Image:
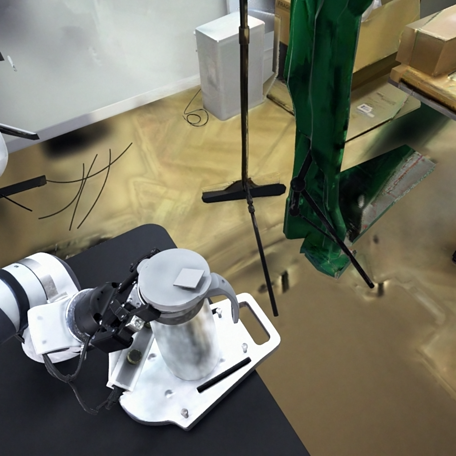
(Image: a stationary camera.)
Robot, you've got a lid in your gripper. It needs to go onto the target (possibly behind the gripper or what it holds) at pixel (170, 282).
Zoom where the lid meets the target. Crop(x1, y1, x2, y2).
crop(110, 200, 250, 340)
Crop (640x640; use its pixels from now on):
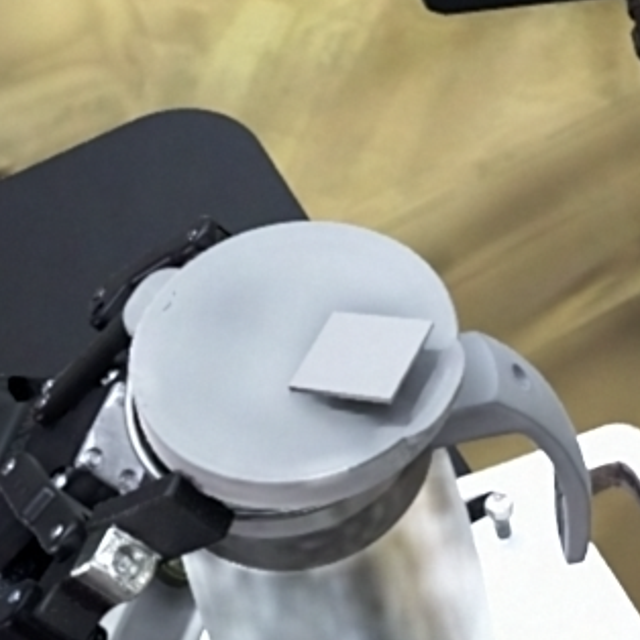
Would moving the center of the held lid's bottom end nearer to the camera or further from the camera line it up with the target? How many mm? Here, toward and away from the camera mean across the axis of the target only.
3 mm further
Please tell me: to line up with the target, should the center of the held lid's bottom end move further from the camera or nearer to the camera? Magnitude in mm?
3 mm further
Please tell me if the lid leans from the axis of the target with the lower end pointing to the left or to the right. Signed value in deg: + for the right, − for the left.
-3.2
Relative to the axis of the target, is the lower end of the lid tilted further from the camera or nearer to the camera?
nearer
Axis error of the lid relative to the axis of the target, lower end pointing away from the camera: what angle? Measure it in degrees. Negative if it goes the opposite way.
-3.9
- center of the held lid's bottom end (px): (300, 371)
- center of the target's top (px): (276, 378)
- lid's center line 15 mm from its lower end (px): (293, 337)
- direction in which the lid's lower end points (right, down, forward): [0.02, 0.70, 0.72]
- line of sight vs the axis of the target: 33.3°
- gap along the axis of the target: 4 mm
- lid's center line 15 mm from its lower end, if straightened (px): (291, 341)
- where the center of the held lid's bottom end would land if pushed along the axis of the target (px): (302, 380)
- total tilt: 5.1°
